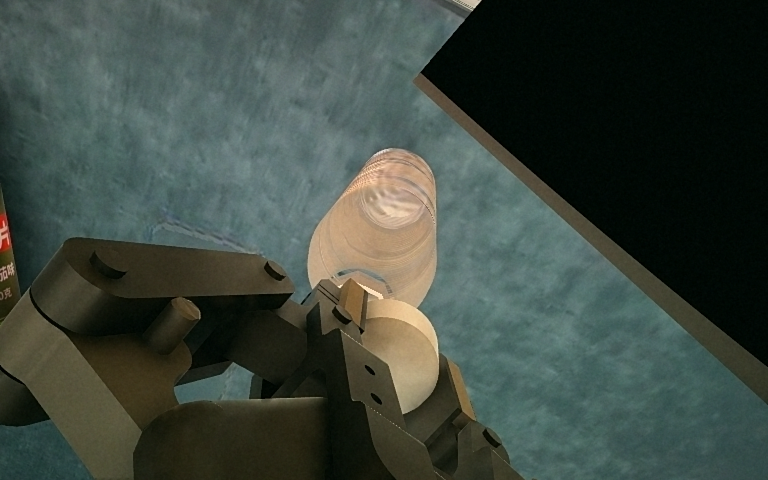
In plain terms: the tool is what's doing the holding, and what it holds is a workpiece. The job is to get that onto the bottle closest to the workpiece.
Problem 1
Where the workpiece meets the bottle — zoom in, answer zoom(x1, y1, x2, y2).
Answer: zoom(270, 210, 540, 480)
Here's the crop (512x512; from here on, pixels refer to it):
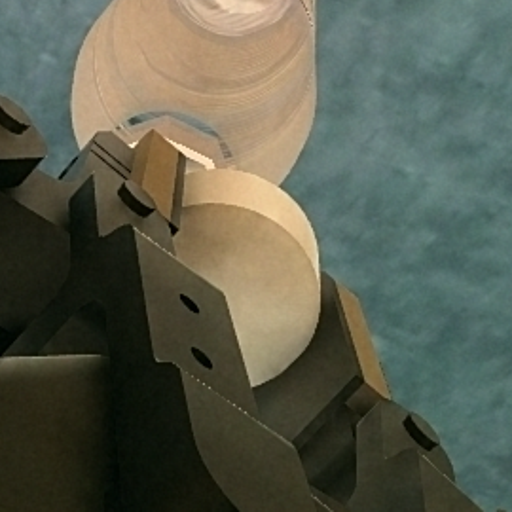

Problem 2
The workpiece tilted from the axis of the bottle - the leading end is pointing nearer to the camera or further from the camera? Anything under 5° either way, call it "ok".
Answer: ok

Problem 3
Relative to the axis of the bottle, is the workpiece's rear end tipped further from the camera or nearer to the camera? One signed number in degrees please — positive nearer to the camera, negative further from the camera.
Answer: -1

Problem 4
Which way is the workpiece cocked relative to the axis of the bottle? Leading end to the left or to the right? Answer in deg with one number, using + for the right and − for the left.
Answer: -1

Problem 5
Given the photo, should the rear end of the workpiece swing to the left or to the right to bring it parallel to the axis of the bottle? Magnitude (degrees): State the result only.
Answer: 1° left

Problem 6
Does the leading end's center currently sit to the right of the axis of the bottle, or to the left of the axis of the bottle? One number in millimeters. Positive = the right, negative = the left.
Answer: 12.2

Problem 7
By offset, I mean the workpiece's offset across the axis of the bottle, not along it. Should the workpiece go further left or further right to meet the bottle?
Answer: left

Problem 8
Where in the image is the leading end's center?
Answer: (220, 259)

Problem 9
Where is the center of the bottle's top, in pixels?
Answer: (156, 205)

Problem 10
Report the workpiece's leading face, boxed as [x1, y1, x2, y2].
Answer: [124, 169, 318, 345]

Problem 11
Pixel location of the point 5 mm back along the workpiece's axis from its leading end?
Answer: (218, 274)

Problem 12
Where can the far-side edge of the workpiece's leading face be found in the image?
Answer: (199, 343)

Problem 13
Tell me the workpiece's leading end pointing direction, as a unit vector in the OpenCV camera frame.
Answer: [0.07, -0.28, 0.96]

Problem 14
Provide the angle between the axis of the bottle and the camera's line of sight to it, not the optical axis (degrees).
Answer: 24

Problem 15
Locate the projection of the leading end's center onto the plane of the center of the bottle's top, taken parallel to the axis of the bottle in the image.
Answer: (227, 223)

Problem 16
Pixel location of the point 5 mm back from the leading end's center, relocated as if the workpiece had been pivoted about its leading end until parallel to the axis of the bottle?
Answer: (218, 273)
